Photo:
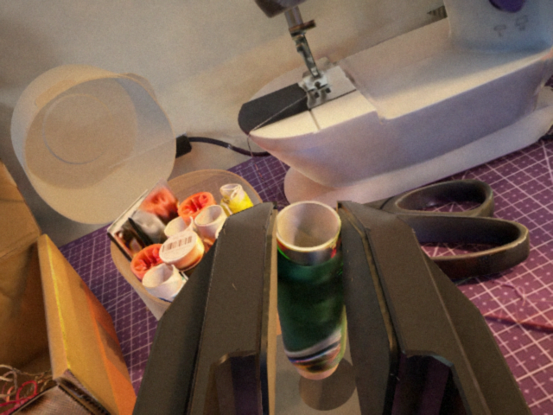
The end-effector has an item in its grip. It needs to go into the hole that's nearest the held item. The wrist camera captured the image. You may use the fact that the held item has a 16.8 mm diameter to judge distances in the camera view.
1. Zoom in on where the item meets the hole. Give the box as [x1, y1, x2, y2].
[140, 95, 460, 415]
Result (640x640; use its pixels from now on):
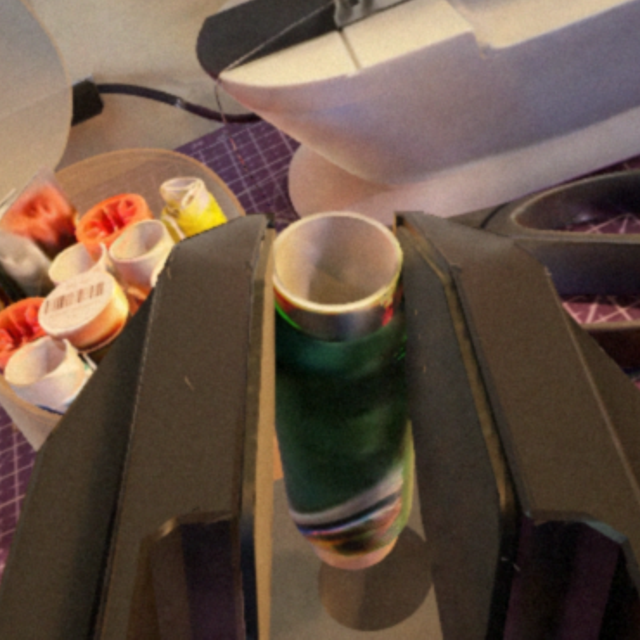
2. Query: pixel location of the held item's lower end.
(351, 524)
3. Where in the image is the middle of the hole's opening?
(374, 573)
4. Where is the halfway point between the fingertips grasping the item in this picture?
(333, 230)
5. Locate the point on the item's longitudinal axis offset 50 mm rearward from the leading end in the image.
(337, 297)
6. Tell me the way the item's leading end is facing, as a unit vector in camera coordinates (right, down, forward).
[0.09, 0.69, 0.72]
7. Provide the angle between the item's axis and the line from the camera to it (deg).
27 deg
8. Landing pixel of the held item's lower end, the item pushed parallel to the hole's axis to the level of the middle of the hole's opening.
(382, 585)
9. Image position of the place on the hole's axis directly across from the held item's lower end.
(343, 513)
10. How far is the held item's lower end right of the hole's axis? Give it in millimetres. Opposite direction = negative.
0.3
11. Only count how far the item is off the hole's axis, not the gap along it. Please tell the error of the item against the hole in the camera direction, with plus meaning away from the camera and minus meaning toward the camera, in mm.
-2.3 mm
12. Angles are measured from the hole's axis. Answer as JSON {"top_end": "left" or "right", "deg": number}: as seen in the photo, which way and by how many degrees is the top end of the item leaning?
{"top_end": "right", "deg": 11}
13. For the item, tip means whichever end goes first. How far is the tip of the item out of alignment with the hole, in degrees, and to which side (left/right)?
11 degrees, left
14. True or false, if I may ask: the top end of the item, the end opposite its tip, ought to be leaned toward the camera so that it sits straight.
False
